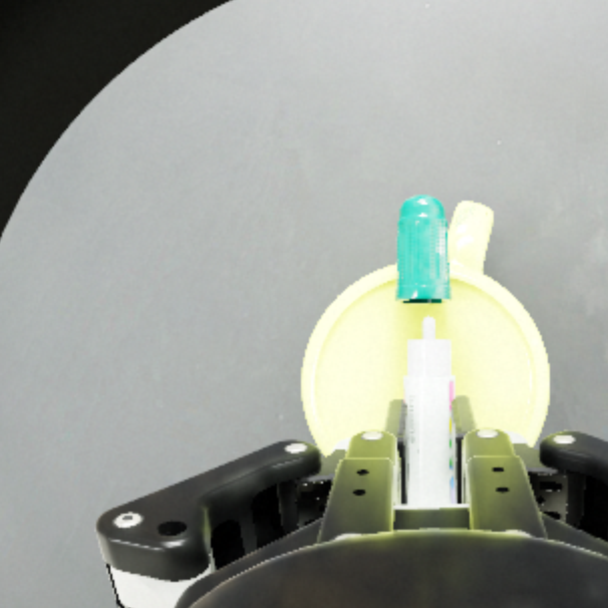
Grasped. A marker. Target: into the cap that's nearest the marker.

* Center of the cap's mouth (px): (423, 301)
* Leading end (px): (428, 316)
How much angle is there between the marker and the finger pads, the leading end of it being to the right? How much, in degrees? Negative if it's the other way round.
0
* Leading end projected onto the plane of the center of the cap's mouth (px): (428, 300)
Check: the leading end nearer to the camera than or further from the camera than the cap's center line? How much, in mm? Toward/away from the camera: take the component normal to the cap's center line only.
Can't tell exactly from this view: somewhere between 22.0 mm nearer and 5.0 mm further. A closer look or another angle would help.
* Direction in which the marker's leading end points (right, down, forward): [-0.02, -0.99, 0.11]
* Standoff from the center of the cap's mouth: 4.9 mm
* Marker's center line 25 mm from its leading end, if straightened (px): (430, 395)
